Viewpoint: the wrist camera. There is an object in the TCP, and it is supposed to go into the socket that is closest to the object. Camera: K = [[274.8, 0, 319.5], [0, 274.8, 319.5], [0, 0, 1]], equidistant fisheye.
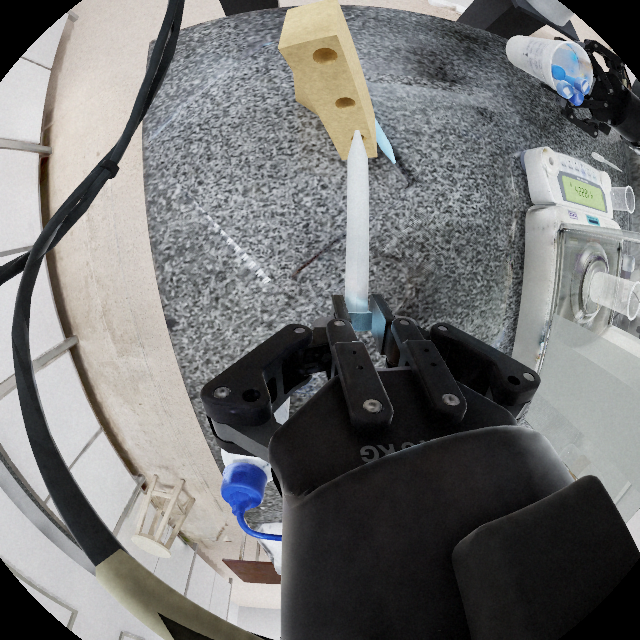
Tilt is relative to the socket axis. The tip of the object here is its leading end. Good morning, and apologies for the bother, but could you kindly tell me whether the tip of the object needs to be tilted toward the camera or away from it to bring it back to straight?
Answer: Away

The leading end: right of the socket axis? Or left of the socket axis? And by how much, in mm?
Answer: right, 8 mm
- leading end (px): (357, 131)
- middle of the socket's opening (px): (345, 103)
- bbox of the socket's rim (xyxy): [335, 97, 355, 110]
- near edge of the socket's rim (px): (345, 97)
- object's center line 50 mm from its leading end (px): (358, 197)
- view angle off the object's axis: 58 degrees
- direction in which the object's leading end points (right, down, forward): [0.02, -0.99, -0.14]
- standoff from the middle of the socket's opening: 29 mm
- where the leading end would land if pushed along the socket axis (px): (356, 101)
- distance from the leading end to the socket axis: 8 mm
